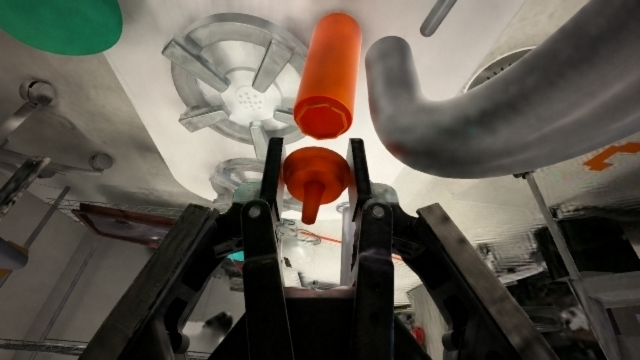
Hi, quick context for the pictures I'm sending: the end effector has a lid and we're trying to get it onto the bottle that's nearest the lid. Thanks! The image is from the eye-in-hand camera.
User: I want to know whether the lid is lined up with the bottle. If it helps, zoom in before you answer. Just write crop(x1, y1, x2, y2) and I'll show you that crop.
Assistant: crop(240, 70, 430, 260)
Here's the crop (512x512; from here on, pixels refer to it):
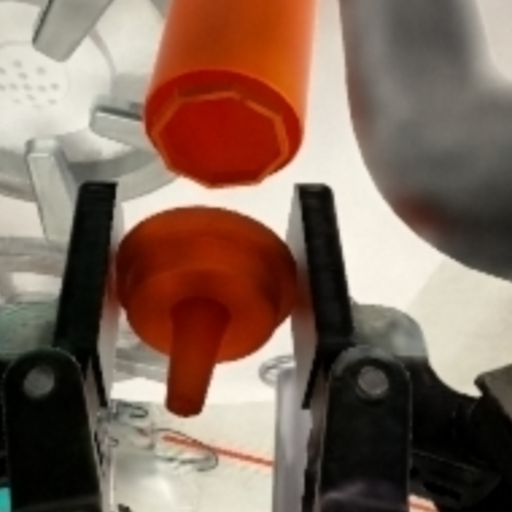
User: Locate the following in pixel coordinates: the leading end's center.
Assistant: (206, 272)
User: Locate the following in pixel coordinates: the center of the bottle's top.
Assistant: (219, 144)
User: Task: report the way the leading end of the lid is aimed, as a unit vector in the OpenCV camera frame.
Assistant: [0.05, -0.73, 0.68]
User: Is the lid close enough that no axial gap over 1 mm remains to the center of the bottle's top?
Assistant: No
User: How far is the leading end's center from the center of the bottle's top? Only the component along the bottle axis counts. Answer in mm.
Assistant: 31.5 mm
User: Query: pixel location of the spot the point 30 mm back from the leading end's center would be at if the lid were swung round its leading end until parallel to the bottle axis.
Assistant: (191, 417)
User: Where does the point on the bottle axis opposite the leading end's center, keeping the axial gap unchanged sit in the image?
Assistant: (207, 264)
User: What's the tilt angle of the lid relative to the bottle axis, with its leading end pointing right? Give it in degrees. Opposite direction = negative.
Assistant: 0
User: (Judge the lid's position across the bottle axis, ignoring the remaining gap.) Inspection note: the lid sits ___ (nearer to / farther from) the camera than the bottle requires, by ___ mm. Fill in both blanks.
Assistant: Farther from, 2.7 mm
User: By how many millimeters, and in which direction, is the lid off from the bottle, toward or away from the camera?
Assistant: 2.7 mm away from the camera
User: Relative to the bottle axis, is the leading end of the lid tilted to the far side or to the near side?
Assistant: Far side
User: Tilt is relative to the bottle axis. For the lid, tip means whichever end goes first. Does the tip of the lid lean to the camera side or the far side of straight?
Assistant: It leans to the far side, by 10°.
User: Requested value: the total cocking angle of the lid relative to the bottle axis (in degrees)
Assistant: 10 deg
